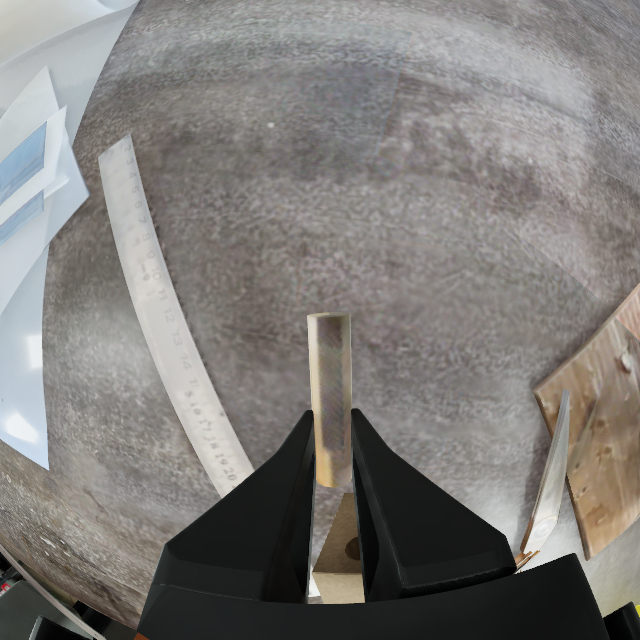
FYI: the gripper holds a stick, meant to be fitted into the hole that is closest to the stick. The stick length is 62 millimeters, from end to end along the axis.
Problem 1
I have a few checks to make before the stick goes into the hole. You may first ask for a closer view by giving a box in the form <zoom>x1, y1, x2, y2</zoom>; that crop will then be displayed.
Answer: <zoom>230, 360, 500, 630</zoom>
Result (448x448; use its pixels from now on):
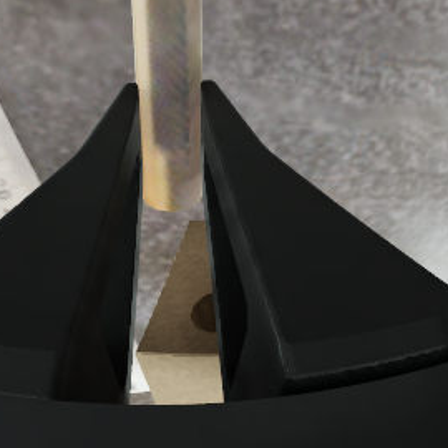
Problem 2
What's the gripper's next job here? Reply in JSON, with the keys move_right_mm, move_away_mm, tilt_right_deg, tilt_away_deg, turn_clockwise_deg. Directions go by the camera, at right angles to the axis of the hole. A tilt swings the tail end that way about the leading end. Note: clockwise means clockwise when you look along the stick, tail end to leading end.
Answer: {"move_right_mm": 4.8, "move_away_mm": -8.7, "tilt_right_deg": -10, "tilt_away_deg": 6, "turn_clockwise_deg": 0}
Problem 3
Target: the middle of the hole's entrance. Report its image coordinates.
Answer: [224, 310]
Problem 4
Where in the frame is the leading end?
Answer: [172, 194]
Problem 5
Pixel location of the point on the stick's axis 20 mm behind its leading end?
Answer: [170, 119]
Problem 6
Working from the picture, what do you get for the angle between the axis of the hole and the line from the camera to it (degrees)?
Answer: 47
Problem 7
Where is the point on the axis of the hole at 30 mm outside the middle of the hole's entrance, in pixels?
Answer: [200, 216]
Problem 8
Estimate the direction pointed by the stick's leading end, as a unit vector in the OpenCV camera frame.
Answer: [0.05, 0.99, 0.13]
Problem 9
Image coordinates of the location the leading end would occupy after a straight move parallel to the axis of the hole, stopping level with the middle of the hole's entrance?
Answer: [199, 293]
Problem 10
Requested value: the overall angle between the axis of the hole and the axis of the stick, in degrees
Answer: 12
